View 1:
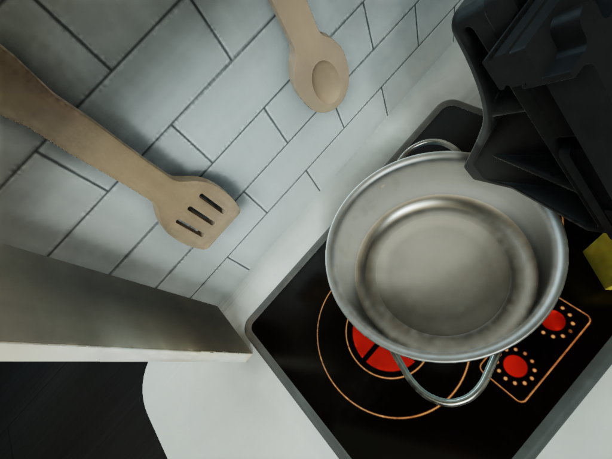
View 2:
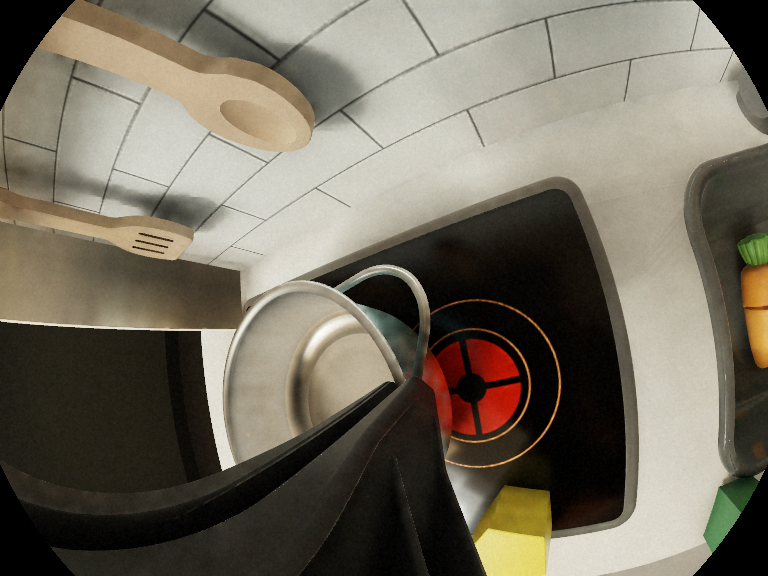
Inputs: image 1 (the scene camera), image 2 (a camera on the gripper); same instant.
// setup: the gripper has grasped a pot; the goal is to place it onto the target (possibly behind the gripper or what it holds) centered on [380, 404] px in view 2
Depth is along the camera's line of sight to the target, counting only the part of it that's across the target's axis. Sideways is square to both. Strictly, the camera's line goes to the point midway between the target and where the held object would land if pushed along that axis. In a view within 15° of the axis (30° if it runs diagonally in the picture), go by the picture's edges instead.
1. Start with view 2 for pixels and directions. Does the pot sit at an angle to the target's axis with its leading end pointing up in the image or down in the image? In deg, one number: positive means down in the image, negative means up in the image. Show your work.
Leading end at (360, 408)
50 mm back along its center line: (289, 423)
If it were straight, that would be at (292, 430)
The difference has a component of 8.3 px up in the image
At about 2.32 px/mm, that's 8.3 / 2.32 = 3.6 mm
Its rear end leans asin(3.6 / 50) = 4° that way, so its leading end points down in the image
Final answer: 4
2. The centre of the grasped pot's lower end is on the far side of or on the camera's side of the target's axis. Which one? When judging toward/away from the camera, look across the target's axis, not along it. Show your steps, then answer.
View 2: leading end at (360, 408), target at (380, 404)
View 1: leading end at (436, 271), target at (440, 277)
Let g be the gap along the axis, d the offset away from view 2's camera, and s the offset downward in view 2
s ≈ -1.9 mm
In view 2 it looks 11.0 mm out along the axis: 0.57 g + 0.82 d + 0.01 s = 11.0
In view 1 it looks 3.9 mm out along the axis: 0.25 g - 0.88 d - 0.41 s = 3.9
Solving: g = 17.3 mm, d = 1.4 mm
Final answer: Far side
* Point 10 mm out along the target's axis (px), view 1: (440, 273)
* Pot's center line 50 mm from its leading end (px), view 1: (428, 244)
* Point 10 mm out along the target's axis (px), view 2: (371, 407)
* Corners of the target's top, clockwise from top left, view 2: (245, 307), (564, 183), (623, 518), (277, 498)
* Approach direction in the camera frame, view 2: [0.52, 0.12, 0.85]
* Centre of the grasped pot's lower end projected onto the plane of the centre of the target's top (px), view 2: (377, 402)
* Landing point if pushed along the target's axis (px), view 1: (437, 278)
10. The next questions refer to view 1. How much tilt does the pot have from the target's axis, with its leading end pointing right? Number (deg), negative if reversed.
3
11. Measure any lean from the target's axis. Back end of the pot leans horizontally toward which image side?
Left
